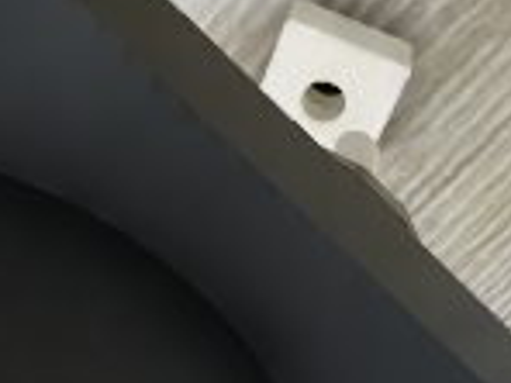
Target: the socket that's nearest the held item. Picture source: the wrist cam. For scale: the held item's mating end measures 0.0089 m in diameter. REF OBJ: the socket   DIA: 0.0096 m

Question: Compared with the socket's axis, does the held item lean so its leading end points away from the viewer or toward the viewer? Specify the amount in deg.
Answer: Can't tell exactly from this view: probably between 33° toward and 15° away. A closer look or another angle would help.
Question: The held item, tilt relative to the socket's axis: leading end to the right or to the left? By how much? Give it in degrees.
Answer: Hard to tell from this view: probably between 37° left and 7° right. I'd look again from closer, or from another side.
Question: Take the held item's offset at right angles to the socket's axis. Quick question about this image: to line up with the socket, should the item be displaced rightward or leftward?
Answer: It should be displaced leftward.
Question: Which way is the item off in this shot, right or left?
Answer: It's off to the right.
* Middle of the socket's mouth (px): [323, 102]
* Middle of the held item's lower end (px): [355, 149]
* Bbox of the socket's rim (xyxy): [301, 81, 345, 122]
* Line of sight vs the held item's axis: 25°
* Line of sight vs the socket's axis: 24°
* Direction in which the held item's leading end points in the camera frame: [0.08, -0.36, 0.93]
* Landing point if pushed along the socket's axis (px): [364, 101]
